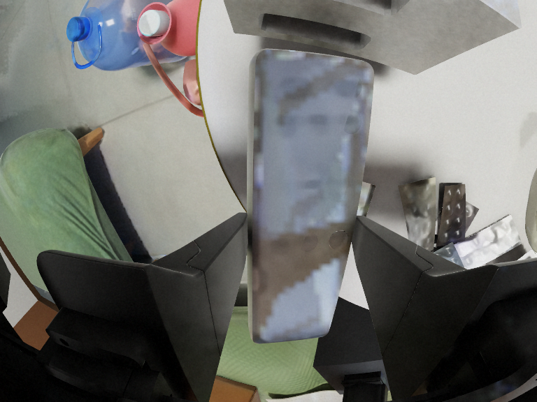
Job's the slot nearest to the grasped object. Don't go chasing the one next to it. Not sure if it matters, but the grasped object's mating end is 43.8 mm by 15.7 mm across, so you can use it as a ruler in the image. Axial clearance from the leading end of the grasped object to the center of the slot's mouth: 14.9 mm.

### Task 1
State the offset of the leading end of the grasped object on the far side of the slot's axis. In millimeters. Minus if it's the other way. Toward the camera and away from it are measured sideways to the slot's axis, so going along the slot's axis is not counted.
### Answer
-10.3
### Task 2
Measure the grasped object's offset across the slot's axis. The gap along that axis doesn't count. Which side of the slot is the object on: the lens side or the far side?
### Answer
the lens side
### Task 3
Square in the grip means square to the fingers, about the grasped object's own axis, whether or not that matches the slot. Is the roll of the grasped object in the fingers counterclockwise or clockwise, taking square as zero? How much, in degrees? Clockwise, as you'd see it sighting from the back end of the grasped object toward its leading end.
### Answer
clockwise, 11°
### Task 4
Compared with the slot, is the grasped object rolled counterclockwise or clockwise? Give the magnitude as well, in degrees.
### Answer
clockwise, 11°
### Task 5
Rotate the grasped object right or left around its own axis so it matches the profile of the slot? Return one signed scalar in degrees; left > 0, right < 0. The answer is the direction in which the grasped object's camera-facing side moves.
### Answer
+11
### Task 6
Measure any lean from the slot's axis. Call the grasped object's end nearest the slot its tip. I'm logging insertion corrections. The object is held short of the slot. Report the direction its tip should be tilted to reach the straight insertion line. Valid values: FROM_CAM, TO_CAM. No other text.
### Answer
FROM_CAM
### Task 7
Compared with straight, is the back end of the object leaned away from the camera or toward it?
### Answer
Away from the camera
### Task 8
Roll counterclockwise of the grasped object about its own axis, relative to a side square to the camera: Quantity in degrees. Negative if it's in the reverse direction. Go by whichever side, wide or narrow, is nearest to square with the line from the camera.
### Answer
-18
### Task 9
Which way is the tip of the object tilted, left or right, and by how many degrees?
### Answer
Left, 6 degrees
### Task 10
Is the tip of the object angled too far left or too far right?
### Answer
Too far left
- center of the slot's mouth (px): (313, 30)
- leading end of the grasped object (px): (313, 54)
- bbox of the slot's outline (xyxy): [257, 12, 374, 51]
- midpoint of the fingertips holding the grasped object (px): (297, 226)
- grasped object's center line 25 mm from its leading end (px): (309, 122)
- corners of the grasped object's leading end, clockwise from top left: (257, 46), (373, 61), (356, 63), (253, 52)
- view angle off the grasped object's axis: 81°
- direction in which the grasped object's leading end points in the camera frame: [0.04, -0.92, -0.39]
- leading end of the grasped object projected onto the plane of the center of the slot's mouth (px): (319, 19)
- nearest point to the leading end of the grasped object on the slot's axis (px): (308, 63)
